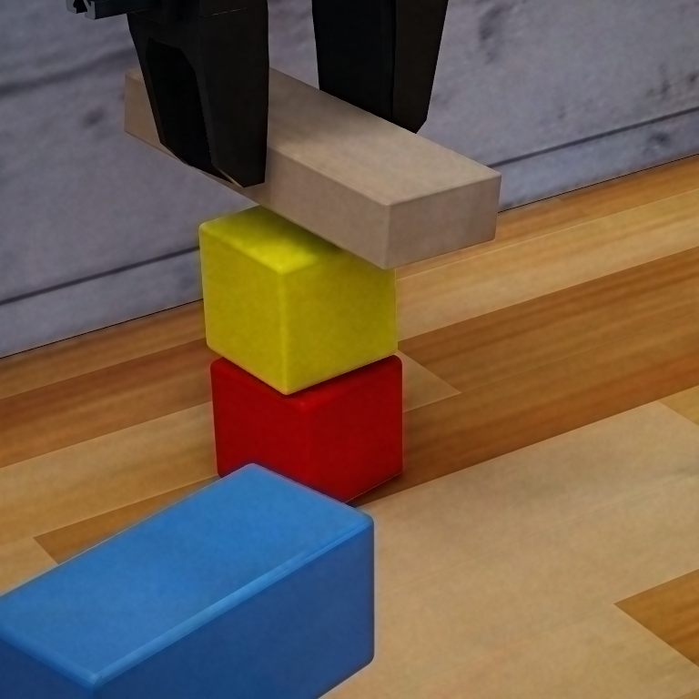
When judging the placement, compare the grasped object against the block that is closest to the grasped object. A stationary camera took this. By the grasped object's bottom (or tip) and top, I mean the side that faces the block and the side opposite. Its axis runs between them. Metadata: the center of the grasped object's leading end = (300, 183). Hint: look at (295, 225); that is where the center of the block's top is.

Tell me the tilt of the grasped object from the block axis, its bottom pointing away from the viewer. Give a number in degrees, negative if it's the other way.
-1

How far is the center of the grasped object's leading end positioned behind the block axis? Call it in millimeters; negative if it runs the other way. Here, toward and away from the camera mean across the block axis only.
+9

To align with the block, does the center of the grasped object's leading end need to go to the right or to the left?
left

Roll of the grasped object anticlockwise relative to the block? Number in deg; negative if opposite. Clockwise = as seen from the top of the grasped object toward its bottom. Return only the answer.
+1

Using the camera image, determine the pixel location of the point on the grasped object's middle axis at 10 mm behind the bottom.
(301, 138)

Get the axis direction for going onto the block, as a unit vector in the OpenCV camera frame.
[0.03, 0.89, 0.46]

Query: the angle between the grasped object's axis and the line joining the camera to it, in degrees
68

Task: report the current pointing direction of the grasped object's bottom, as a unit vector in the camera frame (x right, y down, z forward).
[-0.04, 0.90, 0.44]

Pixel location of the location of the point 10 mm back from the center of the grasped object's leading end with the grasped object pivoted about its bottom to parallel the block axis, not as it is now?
(298, 138)

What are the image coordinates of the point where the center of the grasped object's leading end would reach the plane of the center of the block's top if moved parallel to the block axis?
(301, 208)
